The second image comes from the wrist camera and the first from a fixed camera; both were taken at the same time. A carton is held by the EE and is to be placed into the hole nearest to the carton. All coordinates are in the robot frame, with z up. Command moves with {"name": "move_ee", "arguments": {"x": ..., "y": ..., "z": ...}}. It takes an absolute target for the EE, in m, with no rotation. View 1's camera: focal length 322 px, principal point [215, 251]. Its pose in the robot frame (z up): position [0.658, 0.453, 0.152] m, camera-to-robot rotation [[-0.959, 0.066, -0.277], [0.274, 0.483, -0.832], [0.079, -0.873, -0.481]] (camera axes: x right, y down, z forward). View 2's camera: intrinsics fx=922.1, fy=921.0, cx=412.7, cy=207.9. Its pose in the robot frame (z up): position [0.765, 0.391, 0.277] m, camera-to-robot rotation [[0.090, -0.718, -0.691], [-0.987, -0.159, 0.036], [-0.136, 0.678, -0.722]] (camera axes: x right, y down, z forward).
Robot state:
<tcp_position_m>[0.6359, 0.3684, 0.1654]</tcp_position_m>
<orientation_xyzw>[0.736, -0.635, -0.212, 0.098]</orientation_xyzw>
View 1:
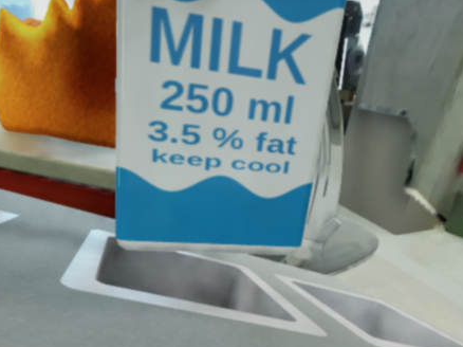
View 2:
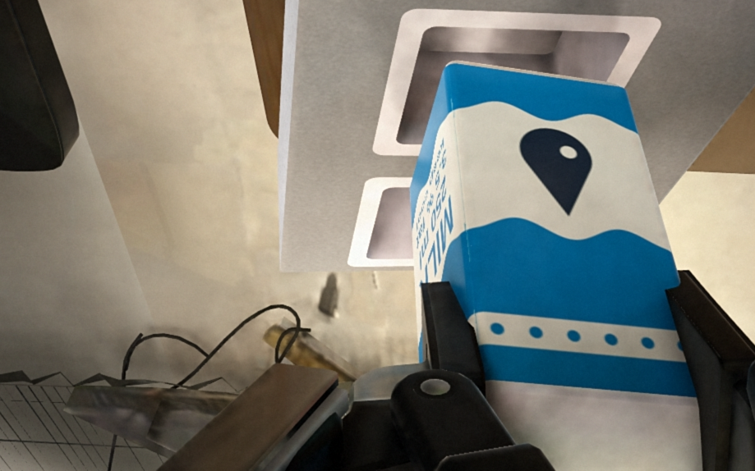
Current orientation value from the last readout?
[0.736, -0.635, -0.212, 0.098]

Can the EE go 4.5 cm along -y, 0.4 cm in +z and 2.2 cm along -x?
{"name": "move_ee", "arguments": {"x": 0.6139, "y": 0.3234, "z": 0.1694}}
